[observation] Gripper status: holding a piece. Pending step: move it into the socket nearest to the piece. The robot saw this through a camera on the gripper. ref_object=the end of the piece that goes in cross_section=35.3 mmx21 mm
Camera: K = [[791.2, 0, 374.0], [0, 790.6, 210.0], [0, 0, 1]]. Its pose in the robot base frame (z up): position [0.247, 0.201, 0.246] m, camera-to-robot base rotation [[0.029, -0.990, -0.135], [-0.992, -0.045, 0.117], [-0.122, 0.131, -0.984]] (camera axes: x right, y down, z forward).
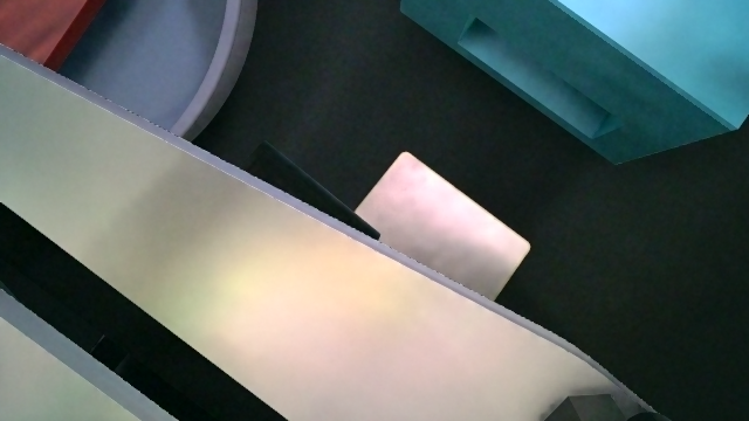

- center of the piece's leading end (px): (460, 205)
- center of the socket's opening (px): (535, 80)
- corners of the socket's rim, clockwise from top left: (470, 13), (626, 124), (591, 139), (457, 43)
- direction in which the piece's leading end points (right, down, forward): [0.61, -0.77, 0.21]
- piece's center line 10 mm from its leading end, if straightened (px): (434, 241)
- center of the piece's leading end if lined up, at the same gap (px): (450, 198)
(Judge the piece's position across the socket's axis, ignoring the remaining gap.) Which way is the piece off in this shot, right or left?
It's off to the right.
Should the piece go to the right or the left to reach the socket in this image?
The left
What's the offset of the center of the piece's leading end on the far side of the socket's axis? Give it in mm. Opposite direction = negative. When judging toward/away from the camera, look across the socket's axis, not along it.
0
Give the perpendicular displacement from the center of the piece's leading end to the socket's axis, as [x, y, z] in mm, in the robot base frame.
[1.5, 2.3, 0.1]
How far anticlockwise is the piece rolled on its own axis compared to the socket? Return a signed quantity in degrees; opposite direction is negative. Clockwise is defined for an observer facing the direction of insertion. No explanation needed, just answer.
2
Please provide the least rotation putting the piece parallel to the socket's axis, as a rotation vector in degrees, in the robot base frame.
[-6, -9, 2]
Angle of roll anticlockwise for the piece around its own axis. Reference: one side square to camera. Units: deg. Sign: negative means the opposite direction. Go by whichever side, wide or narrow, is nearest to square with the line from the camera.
-2
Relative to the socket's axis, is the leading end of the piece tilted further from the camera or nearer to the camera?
further
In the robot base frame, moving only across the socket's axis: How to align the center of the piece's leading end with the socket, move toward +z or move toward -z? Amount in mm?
0 mm
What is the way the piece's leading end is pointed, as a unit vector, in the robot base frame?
[0.75, -0.54, -0.38]
